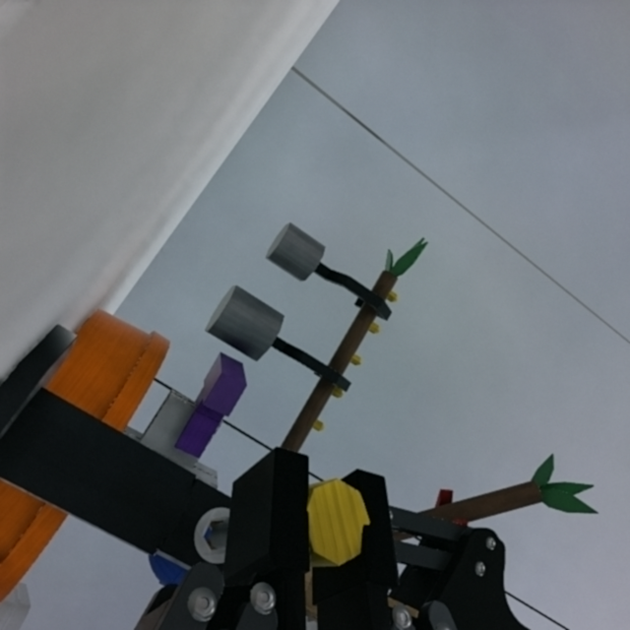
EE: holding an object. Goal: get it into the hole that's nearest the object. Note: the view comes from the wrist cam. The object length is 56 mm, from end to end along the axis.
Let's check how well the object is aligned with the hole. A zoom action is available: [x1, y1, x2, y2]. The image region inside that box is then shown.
[150, 490, 250, 590]
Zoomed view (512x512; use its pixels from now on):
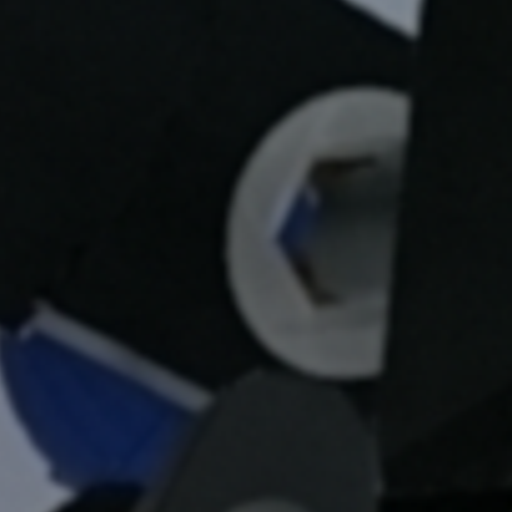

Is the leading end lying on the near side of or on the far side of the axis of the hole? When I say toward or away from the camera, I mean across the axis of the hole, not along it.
near side

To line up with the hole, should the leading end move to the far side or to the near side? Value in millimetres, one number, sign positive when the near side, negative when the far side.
-3.2

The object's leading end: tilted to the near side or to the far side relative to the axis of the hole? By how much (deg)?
near side, 3 degrees

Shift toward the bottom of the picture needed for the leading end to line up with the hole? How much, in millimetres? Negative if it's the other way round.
-0.6
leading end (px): (330, 240)
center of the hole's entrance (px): (357, 231)
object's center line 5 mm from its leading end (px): (371, 234)
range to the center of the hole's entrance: 16.2 cm
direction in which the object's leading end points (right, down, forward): [-0.54, 0.36, 0.76]
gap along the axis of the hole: 4.9 mm
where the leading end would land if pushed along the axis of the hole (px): (299, 236)
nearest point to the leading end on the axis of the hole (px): (390, 235)
